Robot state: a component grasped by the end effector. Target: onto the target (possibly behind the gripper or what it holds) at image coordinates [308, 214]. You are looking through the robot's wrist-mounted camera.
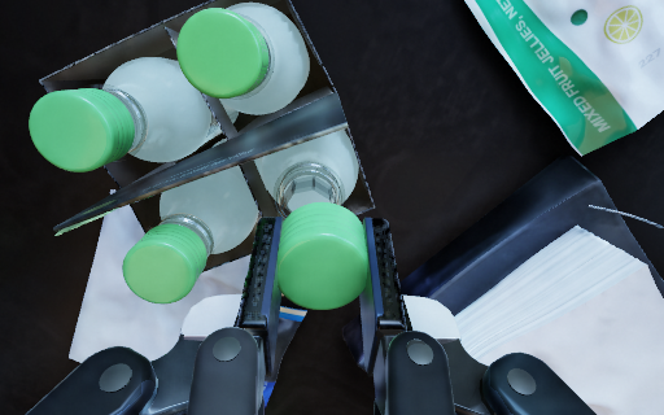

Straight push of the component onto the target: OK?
Not yet. Tilt the component's rear end 10° towards the camera, pivoting on its leading end. Shift the component 4.3 mm left. Then slide it straight on.
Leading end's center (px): [322, 238]
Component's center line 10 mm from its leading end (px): [321, 258]
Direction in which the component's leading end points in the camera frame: [-0.02, -0.48, 0.88]
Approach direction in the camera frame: [-0.04, -0.32, 0.95]
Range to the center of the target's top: 13.8 cm
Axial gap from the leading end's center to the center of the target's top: 20.5 mm
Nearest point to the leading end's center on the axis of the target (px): [307, 237]
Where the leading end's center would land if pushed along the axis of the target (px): [321, 214]
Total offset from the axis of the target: 4.3 mm
